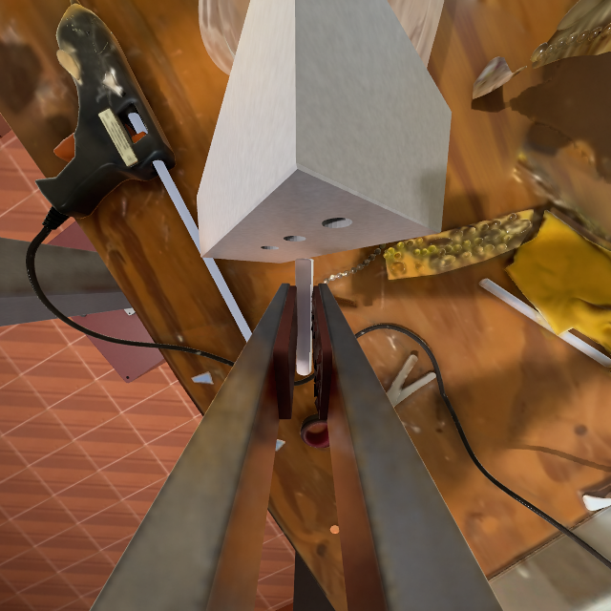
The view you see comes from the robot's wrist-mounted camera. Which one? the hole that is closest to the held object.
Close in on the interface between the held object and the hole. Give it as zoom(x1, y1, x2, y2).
zoom(250, 190, 370, 310)
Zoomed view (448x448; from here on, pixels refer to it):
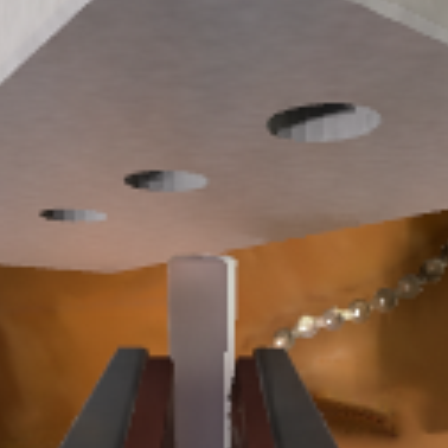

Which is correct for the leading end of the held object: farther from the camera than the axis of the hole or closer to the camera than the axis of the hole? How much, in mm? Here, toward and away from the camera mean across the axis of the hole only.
3.2 mm closer

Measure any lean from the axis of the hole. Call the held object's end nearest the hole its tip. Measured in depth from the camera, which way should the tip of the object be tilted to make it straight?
Away from the camera

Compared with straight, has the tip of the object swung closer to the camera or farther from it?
closer

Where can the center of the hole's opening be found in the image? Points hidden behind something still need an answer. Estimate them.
(165, 181)

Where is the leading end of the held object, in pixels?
(201, 256)

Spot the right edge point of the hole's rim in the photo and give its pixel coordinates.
(208, 182)

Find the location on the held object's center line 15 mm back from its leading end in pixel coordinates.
(201, 393)

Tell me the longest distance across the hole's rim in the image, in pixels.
84

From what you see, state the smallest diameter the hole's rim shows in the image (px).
21

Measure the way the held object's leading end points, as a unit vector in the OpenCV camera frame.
[0.00, -0.95, -0.32]

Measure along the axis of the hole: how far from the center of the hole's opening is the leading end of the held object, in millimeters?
8.3 mm

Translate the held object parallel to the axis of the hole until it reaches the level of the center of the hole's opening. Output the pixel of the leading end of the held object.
(201, 174)

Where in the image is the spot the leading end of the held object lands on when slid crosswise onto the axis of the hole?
(166, 260)
